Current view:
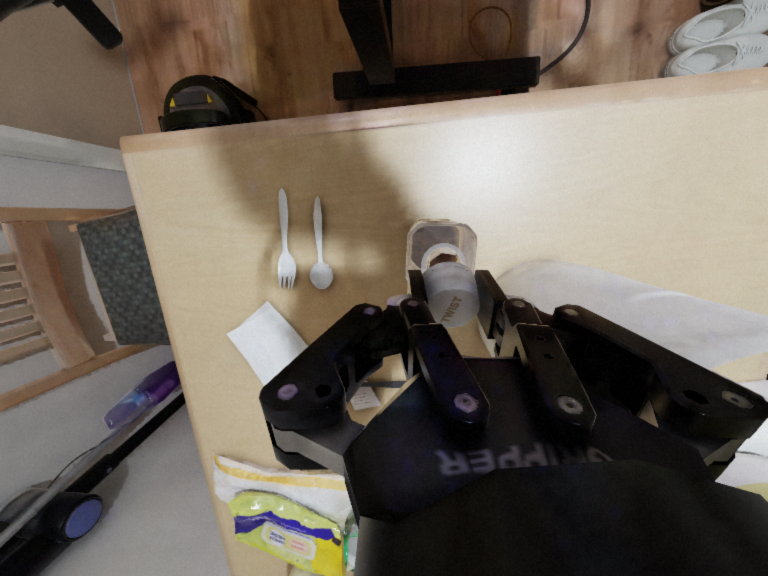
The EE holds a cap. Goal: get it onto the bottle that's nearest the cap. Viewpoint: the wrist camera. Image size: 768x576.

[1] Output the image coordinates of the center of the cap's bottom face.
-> [446, 284]

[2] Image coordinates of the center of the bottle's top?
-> [445, 270]

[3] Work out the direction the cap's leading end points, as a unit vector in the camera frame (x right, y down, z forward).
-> [0.03, -0.65, 0.76]

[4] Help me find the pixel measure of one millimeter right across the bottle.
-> 1.5

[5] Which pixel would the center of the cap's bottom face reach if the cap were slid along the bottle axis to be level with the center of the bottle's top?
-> [442, 273]

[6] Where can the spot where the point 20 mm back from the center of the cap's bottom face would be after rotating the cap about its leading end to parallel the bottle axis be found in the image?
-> [449, 293]

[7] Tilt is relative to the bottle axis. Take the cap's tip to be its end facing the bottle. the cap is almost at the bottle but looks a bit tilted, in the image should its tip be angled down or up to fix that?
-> its tip should be angled down.

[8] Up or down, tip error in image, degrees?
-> Up 26.0°

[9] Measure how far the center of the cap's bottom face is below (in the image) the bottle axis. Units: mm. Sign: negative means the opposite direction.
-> 2.4

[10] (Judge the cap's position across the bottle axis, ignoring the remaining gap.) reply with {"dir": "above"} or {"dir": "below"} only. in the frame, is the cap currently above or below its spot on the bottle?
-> {"dir": "below"}

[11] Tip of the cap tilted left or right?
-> Left

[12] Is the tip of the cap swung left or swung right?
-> It's swung left.
